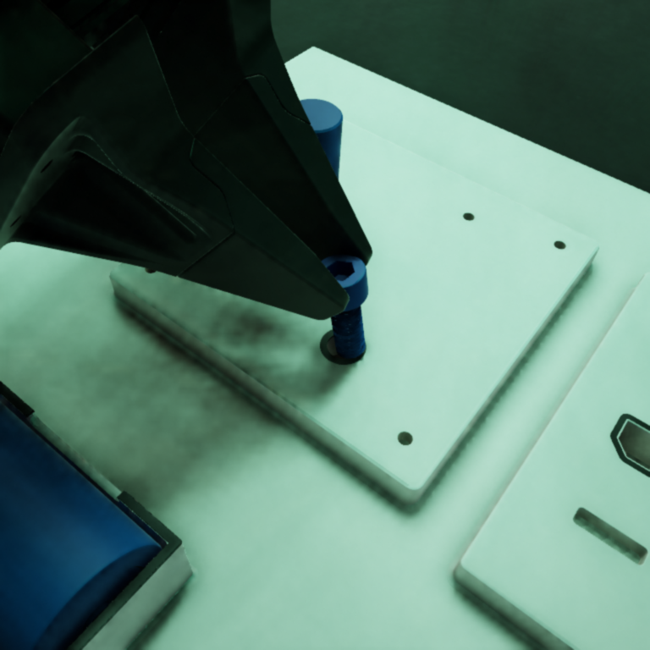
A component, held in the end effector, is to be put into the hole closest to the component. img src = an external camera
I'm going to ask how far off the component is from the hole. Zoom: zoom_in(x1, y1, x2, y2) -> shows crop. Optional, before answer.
zoom_in(290, 260, 410, 380)
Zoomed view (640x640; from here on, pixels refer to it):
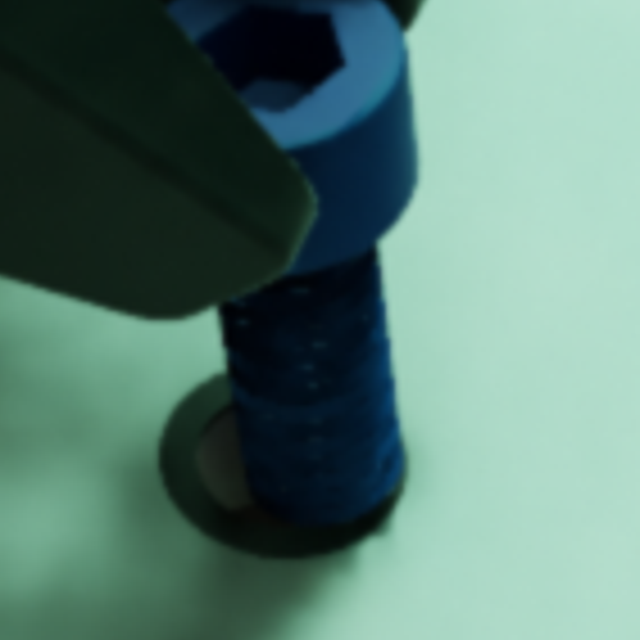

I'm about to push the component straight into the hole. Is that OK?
No. Swing the component's upper end 10° right and 4° closer to the camera, pivoting on its bottom. Move the component 2 mm left and 1 mm farther from the camera. Then slide it straight in.
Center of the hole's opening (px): x=283, y=458
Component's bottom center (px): x=324, y=470
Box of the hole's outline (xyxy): [197, 391, 369, 526]
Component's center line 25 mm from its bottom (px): x=273, y=110
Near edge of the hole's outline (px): x=275, y=527
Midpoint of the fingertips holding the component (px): x=308, y=138
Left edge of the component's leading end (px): x=244, y=470
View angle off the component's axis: 42°
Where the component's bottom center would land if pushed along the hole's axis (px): x=323, y=480
